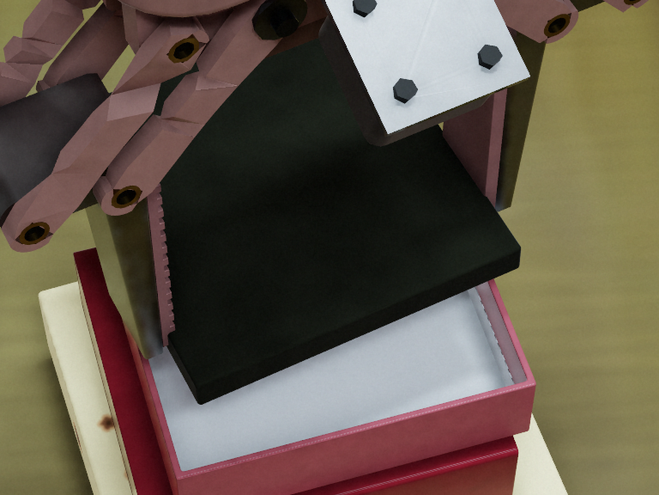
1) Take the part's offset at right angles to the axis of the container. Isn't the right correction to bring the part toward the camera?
Yes
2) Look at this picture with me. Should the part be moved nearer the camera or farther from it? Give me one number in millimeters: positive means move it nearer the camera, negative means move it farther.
+9.6 mm
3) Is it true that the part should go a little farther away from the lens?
No
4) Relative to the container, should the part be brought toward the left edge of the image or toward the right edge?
It should be brought toward the right edge.
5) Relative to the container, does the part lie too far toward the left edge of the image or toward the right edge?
It lies too far toward the left edge.
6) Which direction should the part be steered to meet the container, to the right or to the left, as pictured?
It should be steered to the right.
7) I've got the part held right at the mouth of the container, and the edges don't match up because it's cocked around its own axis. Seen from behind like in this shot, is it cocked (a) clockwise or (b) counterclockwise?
b
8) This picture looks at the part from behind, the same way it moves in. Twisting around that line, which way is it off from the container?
Counterclockwise.
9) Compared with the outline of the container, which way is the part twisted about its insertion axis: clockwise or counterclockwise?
It's twisted counterclockwise.
